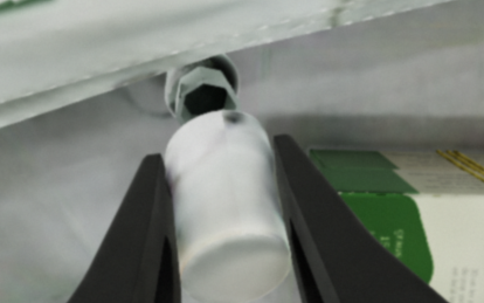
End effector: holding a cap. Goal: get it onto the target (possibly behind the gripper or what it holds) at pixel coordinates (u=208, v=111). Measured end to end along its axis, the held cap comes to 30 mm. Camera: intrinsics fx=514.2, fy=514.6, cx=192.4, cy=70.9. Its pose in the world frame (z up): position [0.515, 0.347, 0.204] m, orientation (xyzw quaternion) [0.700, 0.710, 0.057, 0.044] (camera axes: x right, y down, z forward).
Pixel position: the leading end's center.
[215, 150]

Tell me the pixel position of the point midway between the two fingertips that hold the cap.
[220, 163]

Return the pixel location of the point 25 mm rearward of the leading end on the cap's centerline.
[232, 249]

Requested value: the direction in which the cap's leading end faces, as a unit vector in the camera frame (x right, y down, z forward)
[-0.07, -0.53, 0.84]

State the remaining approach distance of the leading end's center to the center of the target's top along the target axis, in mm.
Hard to tell when looking along the axis: about 19 to 33 mm. A look from the side would help.

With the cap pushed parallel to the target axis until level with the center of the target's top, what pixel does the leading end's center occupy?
[209, 118]

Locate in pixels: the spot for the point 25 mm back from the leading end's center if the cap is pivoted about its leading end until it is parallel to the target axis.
[225, 196]

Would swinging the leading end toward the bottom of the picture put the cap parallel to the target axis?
Yes

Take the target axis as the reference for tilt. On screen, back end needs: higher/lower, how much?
Higher, 24°

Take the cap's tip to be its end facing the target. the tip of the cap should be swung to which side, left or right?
right

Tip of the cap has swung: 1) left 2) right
1

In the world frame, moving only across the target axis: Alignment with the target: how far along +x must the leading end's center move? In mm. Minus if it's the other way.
-2.0

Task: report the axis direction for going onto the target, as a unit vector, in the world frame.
[0.00, 0.00, -1.00]

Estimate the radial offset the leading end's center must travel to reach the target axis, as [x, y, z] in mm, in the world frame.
[-2.0, -0.2, 0.0]

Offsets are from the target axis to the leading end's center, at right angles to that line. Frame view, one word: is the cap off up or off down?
down

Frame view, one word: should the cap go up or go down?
up
